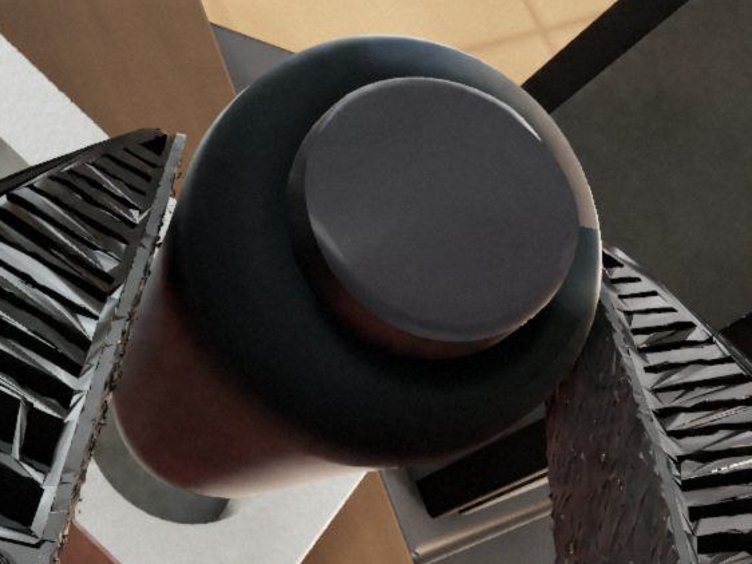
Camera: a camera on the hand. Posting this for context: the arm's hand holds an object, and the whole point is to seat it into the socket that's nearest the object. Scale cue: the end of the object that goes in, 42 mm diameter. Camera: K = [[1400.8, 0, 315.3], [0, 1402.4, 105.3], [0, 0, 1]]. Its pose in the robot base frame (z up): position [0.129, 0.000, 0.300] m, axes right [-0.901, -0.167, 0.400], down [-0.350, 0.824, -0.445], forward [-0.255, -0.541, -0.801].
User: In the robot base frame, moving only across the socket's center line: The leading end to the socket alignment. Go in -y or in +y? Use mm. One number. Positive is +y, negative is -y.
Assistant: 0.1

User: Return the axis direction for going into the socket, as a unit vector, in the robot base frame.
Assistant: [0.00, 0.00, -1.00]

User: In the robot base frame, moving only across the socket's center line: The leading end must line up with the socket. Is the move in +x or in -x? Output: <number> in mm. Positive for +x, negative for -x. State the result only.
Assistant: -0.3

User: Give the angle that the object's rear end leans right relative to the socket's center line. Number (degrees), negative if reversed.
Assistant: -8.8

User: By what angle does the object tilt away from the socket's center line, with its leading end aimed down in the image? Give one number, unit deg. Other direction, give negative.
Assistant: -8.5

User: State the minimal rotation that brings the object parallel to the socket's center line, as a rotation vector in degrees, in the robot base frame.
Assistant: [10, -7, 0]

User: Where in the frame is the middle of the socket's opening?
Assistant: [189, 412]

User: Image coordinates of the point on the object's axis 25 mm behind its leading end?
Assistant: [235, 371]

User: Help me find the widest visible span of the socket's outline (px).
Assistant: 221

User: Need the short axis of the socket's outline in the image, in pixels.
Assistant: 202

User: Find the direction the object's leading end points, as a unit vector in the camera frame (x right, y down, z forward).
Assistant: [-0.25, 0.34, 0.91]

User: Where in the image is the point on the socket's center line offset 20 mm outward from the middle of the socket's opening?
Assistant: [224, 383]

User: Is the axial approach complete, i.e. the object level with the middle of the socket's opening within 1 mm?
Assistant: No

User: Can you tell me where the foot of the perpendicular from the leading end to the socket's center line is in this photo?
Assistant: [211, 394]

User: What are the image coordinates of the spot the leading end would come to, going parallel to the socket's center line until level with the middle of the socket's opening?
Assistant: [187, 411]
